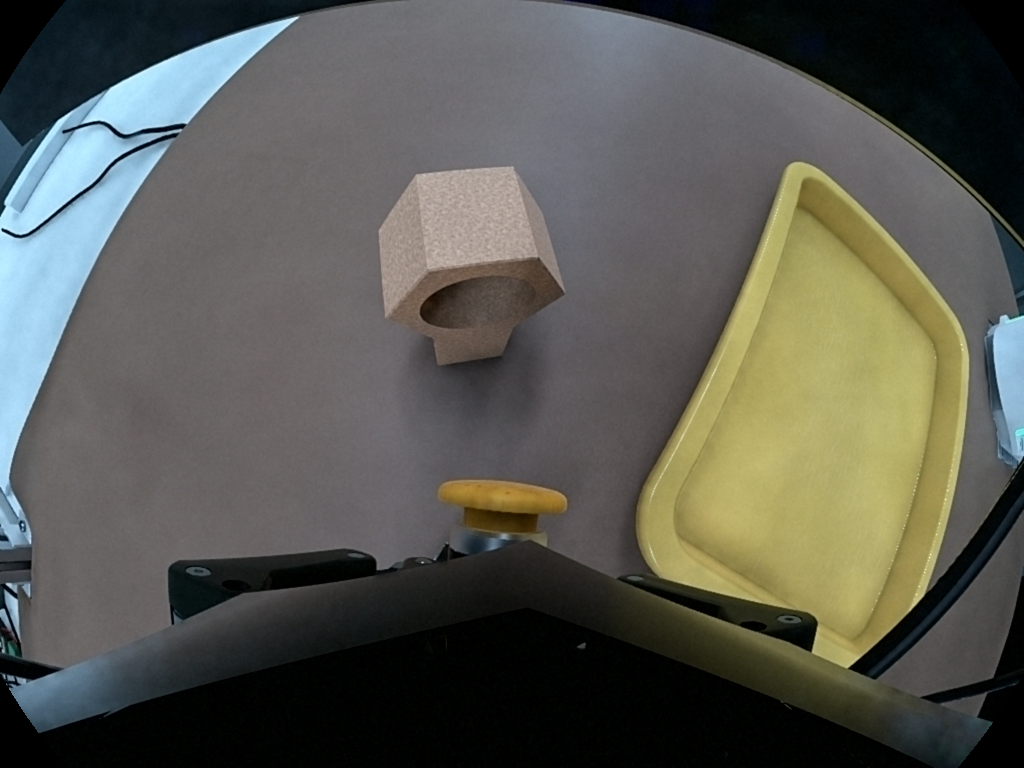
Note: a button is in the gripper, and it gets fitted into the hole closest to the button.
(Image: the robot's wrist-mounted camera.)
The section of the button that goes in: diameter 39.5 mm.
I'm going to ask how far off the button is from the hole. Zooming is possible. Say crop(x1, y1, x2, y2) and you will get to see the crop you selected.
crop(220, 110, 660, 550)
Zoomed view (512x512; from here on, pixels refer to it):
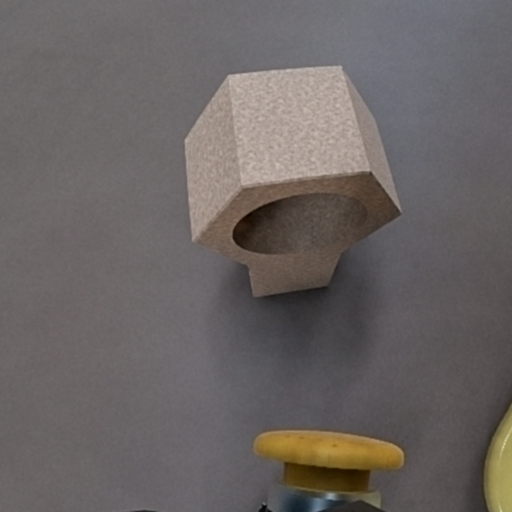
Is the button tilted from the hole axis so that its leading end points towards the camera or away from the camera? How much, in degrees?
0°
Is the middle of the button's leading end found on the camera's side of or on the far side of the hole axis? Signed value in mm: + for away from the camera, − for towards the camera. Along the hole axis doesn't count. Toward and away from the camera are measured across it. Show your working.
Leading end at [330, 432], hole at [300, 227]
Gap along the axis ≈ 64.6 mm
Pushed straight in, it lands at [288, 210]
Its miss has a component of 18.9 px towards the camera
Scale that way ≈ 1.39 px/mm
Offset = 18.9 / 1.39 = 13.6 mm
Answer: -13.6
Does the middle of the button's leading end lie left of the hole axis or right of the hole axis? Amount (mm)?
2.7 mm left
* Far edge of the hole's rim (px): [304, 251]
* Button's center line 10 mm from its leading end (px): [327, 469]
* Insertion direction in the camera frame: [-0.20, -0.96, 0.22]
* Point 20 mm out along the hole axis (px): [311, 285]
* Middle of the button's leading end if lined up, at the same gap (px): [340, 429]
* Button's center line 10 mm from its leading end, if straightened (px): [338, 468]
